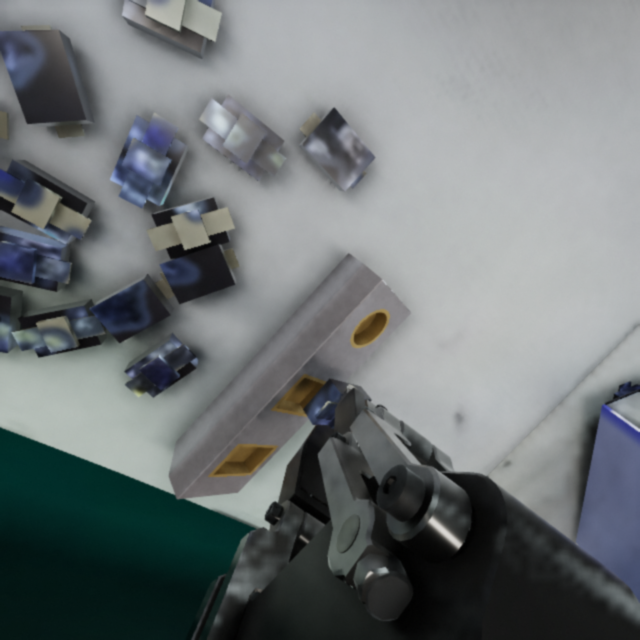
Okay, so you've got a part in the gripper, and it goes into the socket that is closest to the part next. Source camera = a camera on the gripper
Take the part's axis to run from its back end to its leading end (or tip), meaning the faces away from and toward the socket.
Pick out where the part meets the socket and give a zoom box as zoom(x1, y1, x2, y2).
zoom(270, 310, 430, 470)
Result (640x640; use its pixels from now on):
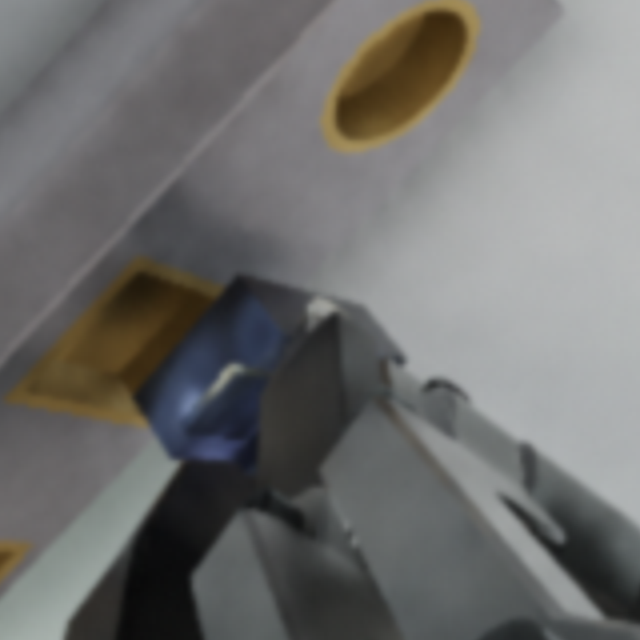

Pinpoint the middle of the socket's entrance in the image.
[143, 348]

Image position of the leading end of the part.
[253, 349]

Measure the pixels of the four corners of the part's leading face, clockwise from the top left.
[238, 273], [364, 305], [266, 414], [131, 396]

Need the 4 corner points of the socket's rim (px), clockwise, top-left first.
[138, 270], [249, 309], [146, 416], [24, 392]

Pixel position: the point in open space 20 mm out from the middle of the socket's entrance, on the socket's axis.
[234, 476]

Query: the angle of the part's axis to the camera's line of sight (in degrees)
62°

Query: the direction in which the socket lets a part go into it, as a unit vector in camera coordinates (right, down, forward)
[-0.55, -0.61, 0.57]

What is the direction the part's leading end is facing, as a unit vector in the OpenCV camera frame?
[-0.50, -0.60, 0.63]

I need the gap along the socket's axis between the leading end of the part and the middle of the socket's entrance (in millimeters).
11.6 mm

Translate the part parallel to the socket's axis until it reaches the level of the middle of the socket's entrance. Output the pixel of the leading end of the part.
[198, 278]

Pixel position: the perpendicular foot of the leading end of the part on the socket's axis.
[194, 420]

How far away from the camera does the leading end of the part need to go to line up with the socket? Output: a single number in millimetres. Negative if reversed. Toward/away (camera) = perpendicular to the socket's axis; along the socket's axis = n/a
5.5

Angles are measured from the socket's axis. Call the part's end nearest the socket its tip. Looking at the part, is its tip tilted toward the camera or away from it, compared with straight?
away

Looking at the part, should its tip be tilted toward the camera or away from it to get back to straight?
toward

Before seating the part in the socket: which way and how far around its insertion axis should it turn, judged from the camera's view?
clockwise 7°

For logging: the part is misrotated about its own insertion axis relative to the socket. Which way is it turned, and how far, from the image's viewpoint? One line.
counterclockwise 7 degrees

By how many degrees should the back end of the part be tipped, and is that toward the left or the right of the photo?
2°, toward the right.

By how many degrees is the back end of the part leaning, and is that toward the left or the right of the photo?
2°, toward the left.
